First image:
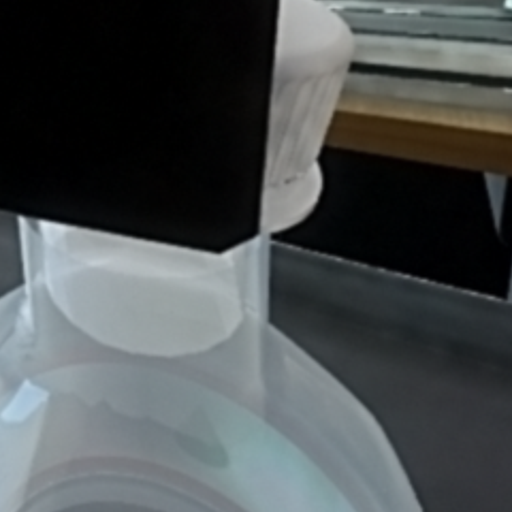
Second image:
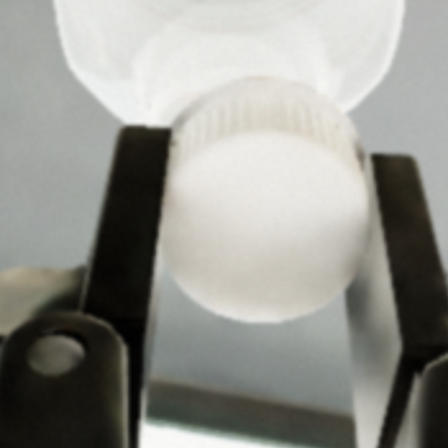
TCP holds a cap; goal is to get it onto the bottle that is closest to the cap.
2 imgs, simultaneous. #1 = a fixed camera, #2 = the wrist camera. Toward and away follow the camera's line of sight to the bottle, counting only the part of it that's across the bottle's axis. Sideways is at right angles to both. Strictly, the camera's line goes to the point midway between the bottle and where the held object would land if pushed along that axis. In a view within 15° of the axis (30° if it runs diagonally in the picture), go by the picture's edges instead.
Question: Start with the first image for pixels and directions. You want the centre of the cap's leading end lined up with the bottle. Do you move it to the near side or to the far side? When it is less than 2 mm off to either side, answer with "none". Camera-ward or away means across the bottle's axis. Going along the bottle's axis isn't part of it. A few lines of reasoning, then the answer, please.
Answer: The first image: leading end at [156, 142], bottle at [133, 183]
The second image: leading end at [260, 174], bottle at [227, 152]
Let g be the gap along the axis, d the offset away from the first image's camera, and s the offset to the right in the first image
s ≈ 2.5 mm
In the first image it looks 4.3 mm out along the axis: 0.81 g + 0.58 d - 0.01 s = 4.3
In the second image it looks 4.3 mm across the axis (right is positive): -1.0 d - 0.01 s = 4.3
Solving: g = 8.4 mm, d = -4.3 mm
Answer: far side

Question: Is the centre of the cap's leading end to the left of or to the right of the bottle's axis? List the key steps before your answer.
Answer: Leading end at [156, 142], bottle at [133, 183]
Gap along the axis ≈ 8.4 mm
Pushed straight on, it lands at [159, 209]
Its miss has a component of 25.1 px right
Scale that way ≈ 9.98 px/mm
Offset = 25.1 / 9.98 = 2.5 mm
Answer: right

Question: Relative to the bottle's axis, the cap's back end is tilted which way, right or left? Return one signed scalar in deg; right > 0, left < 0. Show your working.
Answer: Leading end at [156, 142]
10 mm back along its center line: [176, 58]
If it were straight, that would be at [153, 55]
The difference has a component of 22.4 px right
At about 11.38 px/mm, that's 22.4 / 11.38 = 2.0 mm
Its back end leans asin(2.0 / 10) = 12° that way, so its leading end points left
Answer: +12

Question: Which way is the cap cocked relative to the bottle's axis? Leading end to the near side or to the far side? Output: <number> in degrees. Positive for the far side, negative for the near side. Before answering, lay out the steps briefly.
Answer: If it were straight, the cap would be seen about 58° from end-on
It's seen about 58° from end-on
Its back end leans 58 - 58 = 0°
Answer: 0

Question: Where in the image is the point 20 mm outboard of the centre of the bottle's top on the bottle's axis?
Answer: [125, 24]

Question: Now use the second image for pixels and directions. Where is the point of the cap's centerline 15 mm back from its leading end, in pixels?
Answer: [263, 227]

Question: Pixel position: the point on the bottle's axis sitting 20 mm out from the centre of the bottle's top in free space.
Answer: [225, 246]

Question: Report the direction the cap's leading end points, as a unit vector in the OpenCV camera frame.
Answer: [0.02, -0.38, 0.93]

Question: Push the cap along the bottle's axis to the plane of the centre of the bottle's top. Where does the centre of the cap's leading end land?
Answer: [259, 137]

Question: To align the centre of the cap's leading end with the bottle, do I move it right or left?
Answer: left

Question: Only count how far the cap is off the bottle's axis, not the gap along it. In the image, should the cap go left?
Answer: Yes
